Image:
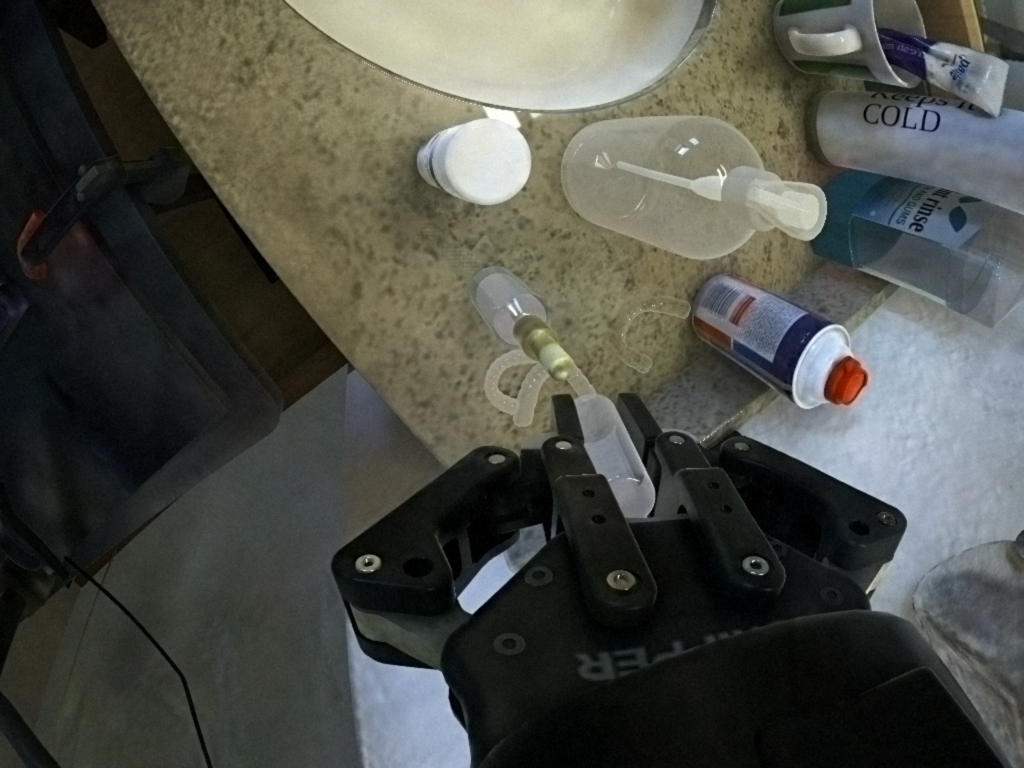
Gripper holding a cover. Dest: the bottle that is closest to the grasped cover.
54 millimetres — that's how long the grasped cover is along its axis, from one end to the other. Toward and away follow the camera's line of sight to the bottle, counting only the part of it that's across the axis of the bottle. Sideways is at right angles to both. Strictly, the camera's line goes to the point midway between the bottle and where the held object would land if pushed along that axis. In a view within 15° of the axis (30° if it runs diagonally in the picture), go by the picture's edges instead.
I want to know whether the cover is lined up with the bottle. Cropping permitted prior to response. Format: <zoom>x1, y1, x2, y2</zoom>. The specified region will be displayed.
<zoom>500, 300, 680, 480</zoom>
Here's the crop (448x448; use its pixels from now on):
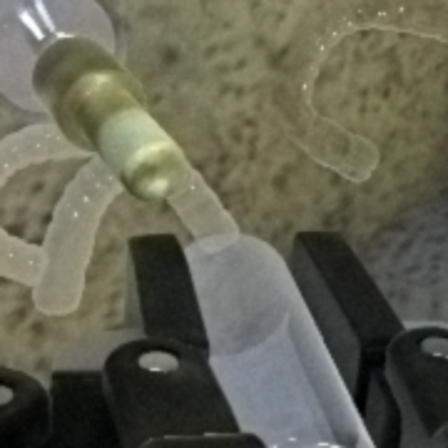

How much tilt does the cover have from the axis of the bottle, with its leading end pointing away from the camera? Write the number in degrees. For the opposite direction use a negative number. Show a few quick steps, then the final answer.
Leading end at (224, 296)
30 mm back along its center line: (263, 396)
If it were straight, that would be at (315, 411)
The difference has a component of 37.5 px closer to the camera
At about 5.08 px/mm, that's 37.5 / 5.08 = 7.4 mm
Its tail end leans asin(7.4 / 30) = 14° that way, so its leading end points farther from the camera
Final answer: 14

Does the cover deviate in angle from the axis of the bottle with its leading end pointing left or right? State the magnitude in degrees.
Right, 8°
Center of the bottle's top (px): (157, 174)
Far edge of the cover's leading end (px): (261, 344)
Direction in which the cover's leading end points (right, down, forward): [-0.02, -0.37, 0.93]

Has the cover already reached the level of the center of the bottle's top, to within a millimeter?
No
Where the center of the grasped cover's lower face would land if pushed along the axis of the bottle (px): (144, 196)
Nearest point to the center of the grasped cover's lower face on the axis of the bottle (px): (240, 271)
